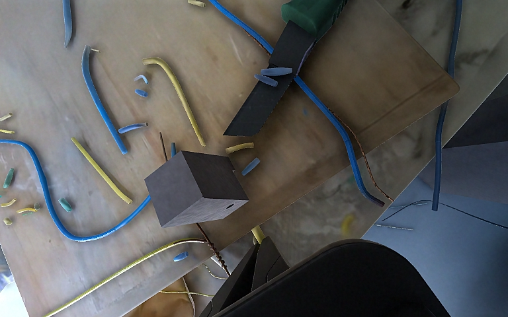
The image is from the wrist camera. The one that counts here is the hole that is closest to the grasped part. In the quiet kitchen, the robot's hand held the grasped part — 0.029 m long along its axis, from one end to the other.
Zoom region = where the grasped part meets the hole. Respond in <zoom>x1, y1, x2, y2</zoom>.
<zoom>190, 180, 290, 280</zoom>
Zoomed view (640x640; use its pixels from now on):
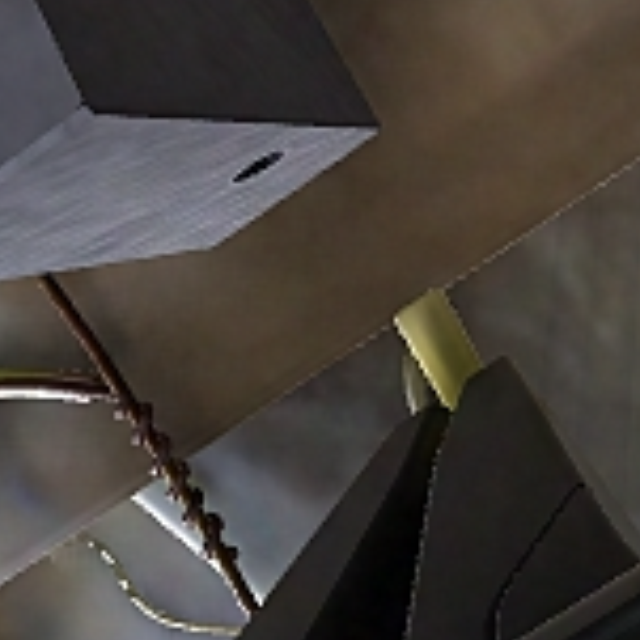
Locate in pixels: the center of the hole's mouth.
[260, 165]
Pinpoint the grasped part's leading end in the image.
[416, 301]
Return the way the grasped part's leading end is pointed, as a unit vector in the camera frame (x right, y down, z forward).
[-0.51, -0.77, 0.38]
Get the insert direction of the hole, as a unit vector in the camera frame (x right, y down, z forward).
[-0.51, -0.78, 0.37]
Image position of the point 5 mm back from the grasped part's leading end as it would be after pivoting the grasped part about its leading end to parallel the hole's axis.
[448, 358]
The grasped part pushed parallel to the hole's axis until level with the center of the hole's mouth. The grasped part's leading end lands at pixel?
[316, 122]
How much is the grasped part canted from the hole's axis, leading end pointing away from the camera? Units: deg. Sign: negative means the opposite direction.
1
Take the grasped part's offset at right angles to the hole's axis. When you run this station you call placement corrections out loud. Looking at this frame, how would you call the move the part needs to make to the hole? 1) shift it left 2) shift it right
1
